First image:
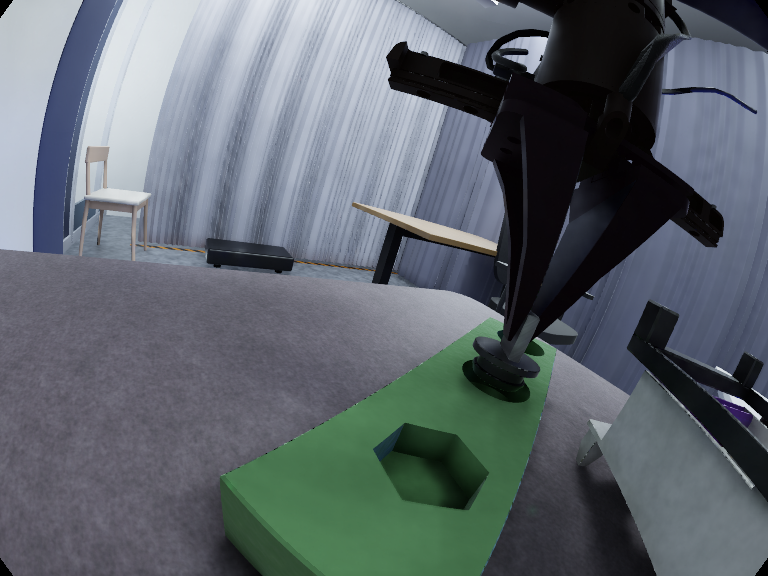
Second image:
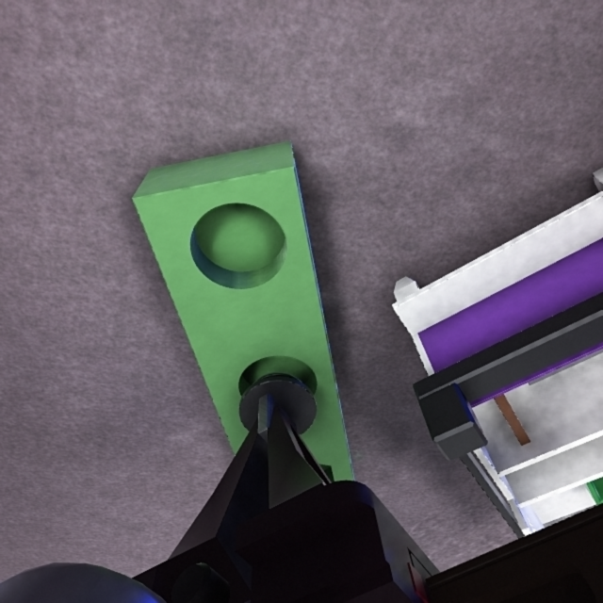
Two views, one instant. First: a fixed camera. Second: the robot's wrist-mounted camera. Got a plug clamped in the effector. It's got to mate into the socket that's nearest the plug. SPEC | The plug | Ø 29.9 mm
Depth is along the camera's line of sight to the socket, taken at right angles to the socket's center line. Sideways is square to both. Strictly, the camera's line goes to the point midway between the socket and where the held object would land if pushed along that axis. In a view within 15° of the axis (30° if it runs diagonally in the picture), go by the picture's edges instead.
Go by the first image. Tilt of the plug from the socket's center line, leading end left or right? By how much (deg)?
1.2 degrees left
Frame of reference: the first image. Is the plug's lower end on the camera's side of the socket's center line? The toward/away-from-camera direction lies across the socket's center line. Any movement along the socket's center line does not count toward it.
yes
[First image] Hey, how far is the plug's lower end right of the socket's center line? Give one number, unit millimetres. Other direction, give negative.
-0.8
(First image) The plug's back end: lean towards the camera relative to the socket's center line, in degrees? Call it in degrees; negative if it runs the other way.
-6.3
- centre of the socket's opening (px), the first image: [496, 379]
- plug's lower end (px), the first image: [495, 378]
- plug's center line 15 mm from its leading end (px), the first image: [511, 346]
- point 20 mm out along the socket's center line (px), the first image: [516, 338]
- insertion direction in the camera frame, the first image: [-0.29, 0.92, 0.28]
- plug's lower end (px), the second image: [277, 392]
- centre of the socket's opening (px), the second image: [278, 385]
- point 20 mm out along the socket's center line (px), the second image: [279, 423]
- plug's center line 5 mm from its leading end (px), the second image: [277, 400]
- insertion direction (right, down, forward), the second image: [-0.06, -0.55, 0.83]
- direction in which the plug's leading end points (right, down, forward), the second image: [-0.05, -0.46, 0.89]
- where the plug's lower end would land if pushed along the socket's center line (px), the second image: [277, 390]
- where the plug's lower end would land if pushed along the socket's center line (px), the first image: [494, 380]
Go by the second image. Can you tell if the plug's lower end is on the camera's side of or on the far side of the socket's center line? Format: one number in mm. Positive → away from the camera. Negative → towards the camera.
2.6
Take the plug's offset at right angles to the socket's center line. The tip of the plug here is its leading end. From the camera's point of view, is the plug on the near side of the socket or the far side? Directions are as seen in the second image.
The far side.
